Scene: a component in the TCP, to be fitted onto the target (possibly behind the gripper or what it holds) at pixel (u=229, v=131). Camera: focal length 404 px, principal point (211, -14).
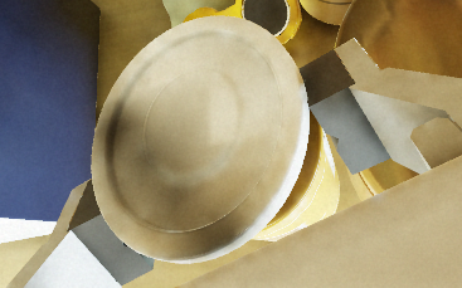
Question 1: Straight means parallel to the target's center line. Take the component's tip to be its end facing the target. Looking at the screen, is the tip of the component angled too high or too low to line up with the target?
Too low
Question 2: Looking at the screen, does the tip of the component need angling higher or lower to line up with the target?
Higher
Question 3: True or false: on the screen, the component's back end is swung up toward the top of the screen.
True
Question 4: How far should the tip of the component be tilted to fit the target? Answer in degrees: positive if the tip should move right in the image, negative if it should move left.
-11°
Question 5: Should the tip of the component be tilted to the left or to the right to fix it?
The tip should be tilted to the left.
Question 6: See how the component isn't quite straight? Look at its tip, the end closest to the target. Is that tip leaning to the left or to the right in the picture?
Right
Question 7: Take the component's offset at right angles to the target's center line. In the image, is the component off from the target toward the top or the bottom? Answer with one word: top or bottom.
bottom
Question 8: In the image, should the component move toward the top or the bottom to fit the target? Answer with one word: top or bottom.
top
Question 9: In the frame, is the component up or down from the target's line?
It's down from the line in the frame.
